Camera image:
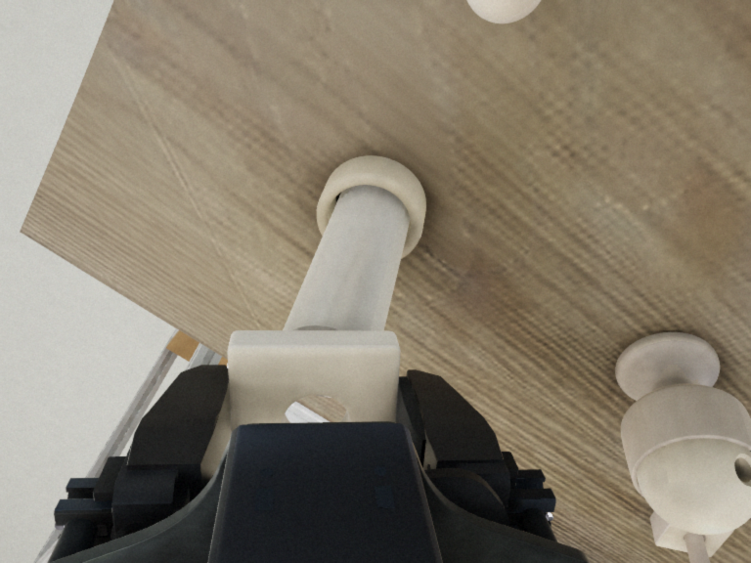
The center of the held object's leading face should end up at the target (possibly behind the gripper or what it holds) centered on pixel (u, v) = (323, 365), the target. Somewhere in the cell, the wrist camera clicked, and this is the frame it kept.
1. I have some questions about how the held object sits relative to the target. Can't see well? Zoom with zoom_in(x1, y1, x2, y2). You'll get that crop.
zoom_in(230, 270, 480, 520)
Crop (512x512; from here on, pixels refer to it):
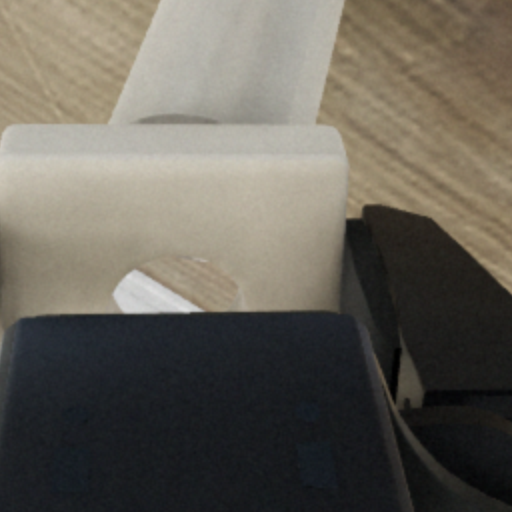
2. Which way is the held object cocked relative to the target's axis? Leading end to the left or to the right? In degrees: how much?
10° left
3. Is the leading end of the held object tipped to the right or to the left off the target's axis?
left
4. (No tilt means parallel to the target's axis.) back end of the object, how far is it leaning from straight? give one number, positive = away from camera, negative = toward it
-19°
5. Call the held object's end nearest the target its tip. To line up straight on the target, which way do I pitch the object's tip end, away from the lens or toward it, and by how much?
Toward the lens, 19°
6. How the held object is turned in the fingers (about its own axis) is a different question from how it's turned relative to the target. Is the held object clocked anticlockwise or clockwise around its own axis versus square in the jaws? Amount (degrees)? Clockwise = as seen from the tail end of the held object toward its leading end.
1° anticlockwise
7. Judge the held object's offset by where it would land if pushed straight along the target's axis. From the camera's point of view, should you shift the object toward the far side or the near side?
The near side
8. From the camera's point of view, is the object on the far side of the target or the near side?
The far side
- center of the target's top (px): [191, 194]
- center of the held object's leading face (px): [172, 273]
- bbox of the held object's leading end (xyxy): [2, 118, 340, 417]
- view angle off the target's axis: 47°
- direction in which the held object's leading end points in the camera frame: [-0.10, -0.37, 0.92]
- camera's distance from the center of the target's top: 18.4 cm
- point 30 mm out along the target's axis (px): [139, 366]
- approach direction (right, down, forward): [0.15, -0.60, 0.78]
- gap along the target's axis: 13 mm
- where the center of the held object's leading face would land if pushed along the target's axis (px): [193, 205]
